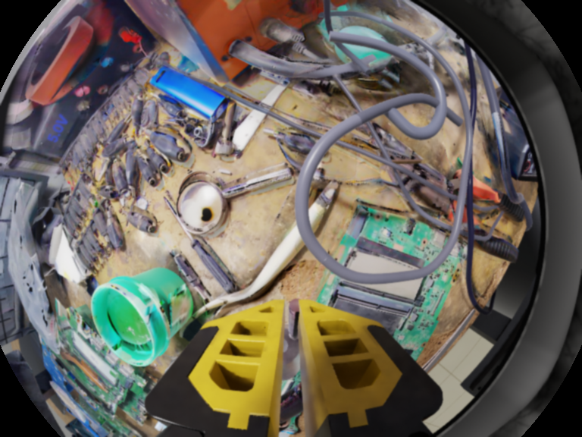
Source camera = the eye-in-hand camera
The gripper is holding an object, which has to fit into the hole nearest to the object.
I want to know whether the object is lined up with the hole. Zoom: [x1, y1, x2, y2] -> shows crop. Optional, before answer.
[240, 270, 350, 380]
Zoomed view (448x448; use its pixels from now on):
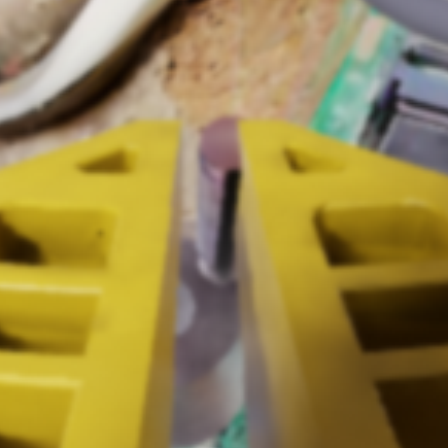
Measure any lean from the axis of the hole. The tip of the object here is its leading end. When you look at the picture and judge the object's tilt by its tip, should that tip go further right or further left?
The tip should go further right.
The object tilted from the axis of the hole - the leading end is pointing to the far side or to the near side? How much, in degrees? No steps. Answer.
5 degrees to the far side
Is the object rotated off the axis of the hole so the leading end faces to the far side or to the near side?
far side
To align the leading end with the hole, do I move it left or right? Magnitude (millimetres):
9.9 mm left
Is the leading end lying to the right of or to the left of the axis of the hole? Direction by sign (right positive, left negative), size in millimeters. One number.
9.9
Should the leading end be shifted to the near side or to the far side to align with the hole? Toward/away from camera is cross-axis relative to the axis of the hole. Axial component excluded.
near side
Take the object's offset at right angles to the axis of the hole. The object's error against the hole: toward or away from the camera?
Away
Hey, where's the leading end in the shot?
[220, 278]
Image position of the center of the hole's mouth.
[150, 308]
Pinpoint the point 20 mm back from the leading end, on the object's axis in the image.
[226, 214]
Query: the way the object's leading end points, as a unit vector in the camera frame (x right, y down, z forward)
[-0.02, 0.81, 0.59]
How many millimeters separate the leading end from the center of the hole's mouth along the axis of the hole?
4.0 mm
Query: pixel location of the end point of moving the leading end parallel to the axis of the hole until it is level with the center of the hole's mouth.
[221, 290]
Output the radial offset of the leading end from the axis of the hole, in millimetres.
10.0
